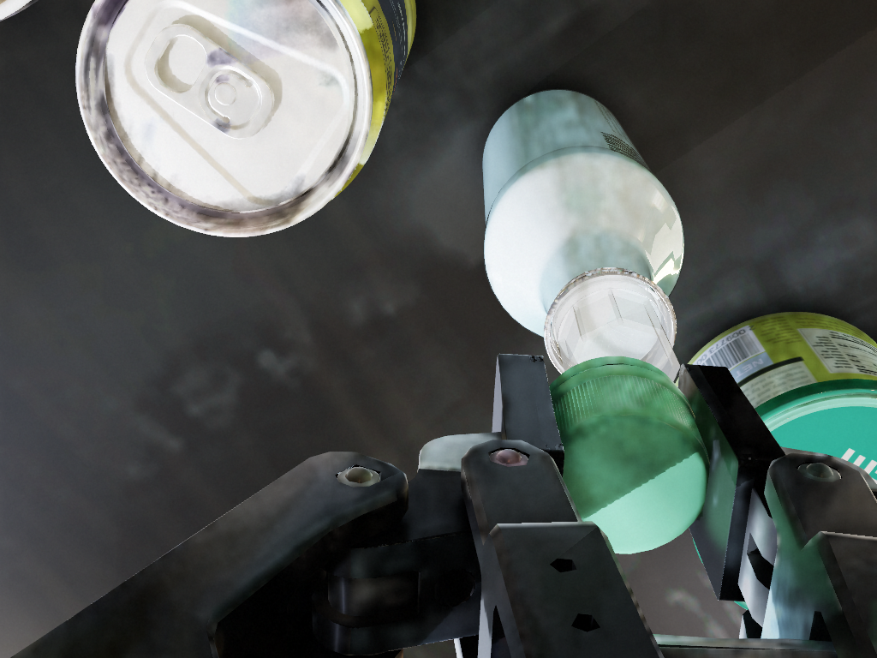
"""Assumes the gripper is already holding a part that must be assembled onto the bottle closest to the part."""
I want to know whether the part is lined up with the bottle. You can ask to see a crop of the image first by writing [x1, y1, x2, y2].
[410, 200, 730, 520]
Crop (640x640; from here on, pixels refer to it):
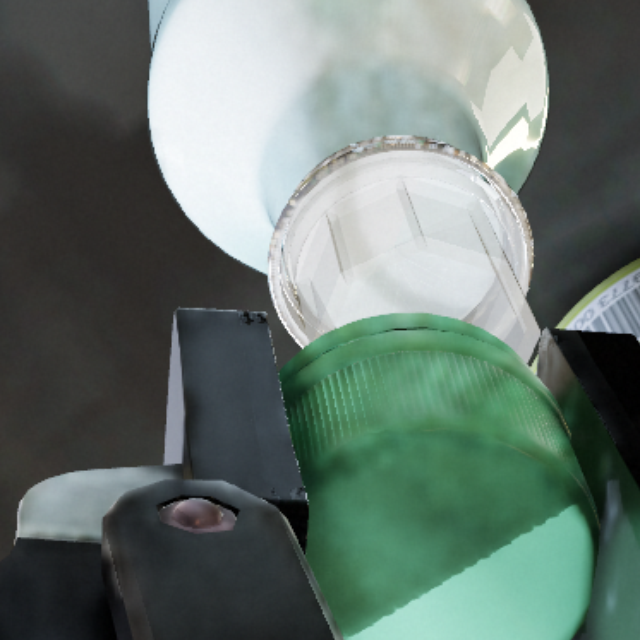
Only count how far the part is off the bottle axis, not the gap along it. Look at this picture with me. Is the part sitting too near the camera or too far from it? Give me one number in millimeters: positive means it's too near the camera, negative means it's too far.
+2.3 mm
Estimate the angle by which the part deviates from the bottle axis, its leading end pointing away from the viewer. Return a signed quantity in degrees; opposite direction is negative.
0
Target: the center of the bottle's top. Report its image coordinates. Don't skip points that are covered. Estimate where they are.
(425, 341)
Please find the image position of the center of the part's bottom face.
(400, 448)
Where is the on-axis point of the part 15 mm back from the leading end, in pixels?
(427, 545)
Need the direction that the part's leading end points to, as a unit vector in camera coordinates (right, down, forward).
[0.02, -0.40, 0.92]
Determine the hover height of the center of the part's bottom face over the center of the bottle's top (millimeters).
22.1 mm
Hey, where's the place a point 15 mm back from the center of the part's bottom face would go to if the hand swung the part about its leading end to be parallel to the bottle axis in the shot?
(426, 545)
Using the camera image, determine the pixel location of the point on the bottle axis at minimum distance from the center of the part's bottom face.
(463, 457)
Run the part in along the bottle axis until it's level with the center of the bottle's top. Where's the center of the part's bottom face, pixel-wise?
(369, 333)
